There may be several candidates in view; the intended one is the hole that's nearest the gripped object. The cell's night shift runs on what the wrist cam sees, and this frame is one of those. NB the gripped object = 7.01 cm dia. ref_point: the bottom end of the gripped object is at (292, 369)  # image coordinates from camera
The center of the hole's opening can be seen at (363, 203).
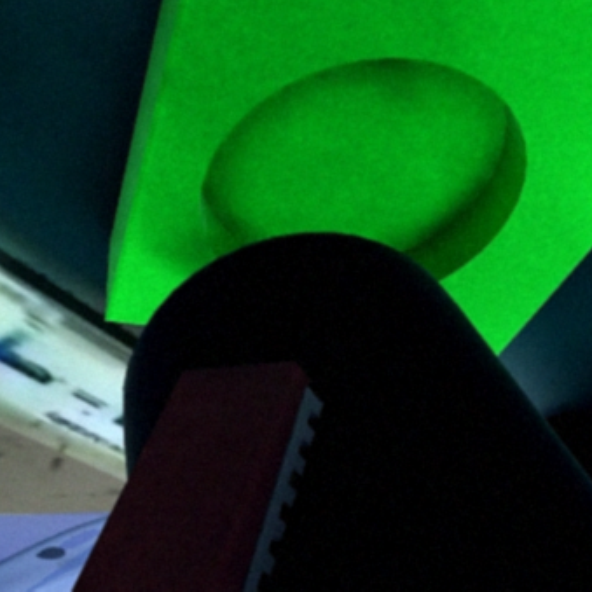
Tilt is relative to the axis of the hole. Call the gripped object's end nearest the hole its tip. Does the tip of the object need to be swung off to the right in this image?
Yes.
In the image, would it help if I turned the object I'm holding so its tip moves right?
Yes
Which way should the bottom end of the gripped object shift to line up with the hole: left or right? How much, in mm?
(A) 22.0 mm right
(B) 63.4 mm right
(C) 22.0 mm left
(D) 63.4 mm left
A
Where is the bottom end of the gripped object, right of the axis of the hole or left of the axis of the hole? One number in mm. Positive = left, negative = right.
22.0
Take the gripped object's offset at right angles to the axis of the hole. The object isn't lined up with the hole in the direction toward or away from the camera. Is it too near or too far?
Too far
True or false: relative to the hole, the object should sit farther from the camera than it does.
False
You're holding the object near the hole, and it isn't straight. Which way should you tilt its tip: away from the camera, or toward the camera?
toward
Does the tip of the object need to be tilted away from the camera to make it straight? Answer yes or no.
no
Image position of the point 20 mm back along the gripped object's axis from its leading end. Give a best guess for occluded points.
(318, 438)
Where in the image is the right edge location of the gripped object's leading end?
(443, 321)
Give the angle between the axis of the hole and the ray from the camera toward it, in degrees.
44.2
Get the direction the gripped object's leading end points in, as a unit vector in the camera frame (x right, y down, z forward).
[-0.23, -0.53, 0.81]
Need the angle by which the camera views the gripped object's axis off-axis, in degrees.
42.5
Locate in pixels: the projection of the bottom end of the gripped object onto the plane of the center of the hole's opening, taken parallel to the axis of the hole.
(276, 265)
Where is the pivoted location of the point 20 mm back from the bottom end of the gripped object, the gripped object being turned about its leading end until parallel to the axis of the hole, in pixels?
(304, 456)
